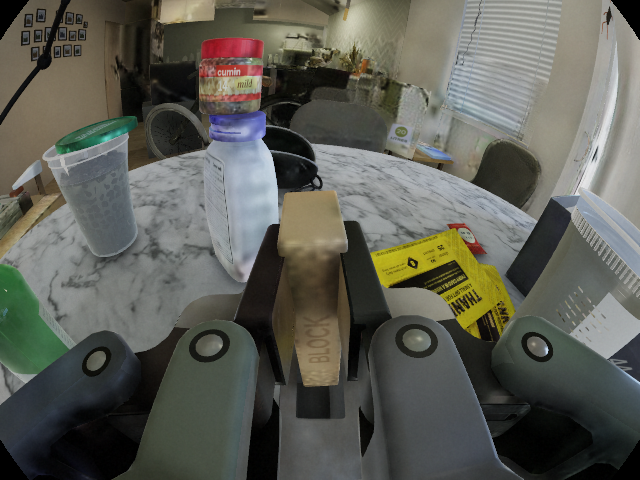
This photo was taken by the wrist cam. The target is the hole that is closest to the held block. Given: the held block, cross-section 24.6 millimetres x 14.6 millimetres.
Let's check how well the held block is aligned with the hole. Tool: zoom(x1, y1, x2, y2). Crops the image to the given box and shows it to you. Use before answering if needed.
zoom(170, 160, 490, 480)
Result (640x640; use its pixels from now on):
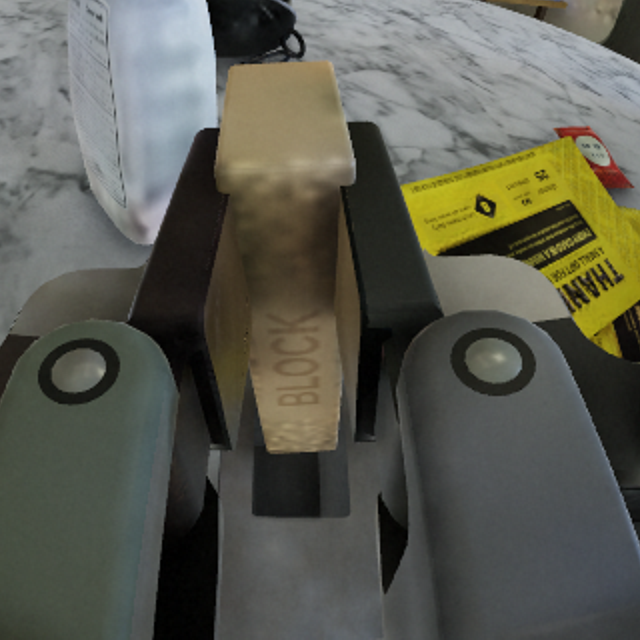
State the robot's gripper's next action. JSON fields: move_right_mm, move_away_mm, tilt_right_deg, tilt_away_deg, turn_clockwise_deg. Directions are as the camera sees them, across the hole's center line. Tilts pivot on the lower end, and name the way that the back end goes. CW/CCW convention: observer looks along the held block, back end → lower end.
{"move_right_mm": 3.8, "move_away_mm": -10.0, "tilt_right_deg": 9, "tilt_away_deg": 1, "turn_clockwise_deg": 2}
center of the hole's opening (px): (300, 452)
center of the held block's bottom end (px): (299, 403)
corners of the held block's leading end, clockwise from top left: (265, 359), (327, 356), (337, 451), (267, 454)
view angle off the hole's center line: 21 degrees
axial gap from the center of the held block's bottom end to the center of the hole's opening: 3.5 mm
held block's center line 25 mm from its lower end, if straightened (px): (316, 346)
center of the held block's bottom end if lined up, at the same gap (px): (302, 447)
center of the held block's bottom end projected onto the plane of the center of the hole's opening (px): (297, 410)
